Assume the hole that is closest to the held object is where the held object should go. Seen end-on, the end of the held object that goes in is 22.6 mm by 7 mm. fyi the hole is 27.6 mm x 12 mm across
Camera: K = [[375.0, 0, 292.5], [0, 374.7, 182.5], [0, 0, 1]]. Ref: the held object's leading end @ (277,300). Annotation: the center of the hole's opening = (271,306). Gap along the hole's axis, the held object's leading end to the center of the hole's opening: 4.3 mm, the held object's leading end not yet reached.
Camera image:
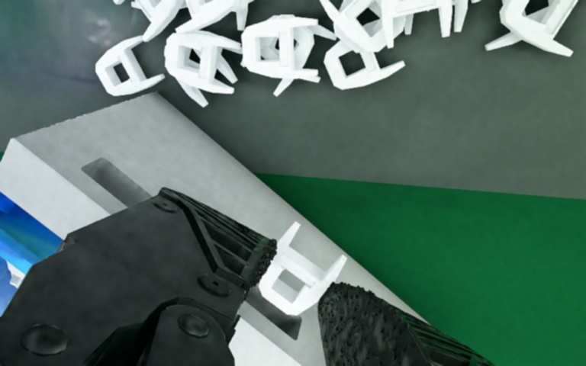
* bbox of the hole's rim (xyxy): [237, 273, 302, 342]
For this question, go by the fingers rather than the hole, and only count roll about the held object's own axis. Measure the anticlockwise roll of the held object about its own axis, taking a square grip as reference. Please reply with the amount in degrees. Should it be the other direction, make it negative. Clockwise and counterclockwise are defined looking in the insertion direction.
-11
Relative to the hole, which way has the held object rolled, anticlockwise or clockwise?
clockwise
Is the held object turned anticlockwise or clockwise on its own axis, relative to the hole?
clockwise
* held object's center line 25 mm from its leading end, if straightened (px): (323,261)
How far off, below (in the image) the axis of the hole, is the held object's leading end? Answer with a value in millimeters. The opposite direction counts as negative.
-0.3
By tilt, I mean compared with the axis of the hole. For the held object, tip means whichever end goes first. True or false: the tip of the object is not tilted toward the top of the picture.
True
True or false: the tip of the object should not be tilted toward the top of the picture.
False
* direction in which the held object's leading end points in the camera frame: [-0.47, 0.77, 0.43]
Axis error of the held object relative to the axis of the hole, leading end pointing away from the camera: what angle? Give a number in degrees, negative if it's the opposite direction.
3
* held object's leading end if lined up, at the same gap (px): (278,300)
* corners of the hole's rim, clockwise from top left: (247,273), (302,318), (296,342), (237,294)
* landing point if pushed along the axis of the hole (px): (270,306)
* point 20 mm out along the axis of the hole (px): (306,277)
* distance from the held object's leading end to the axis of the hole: 0.5 mm
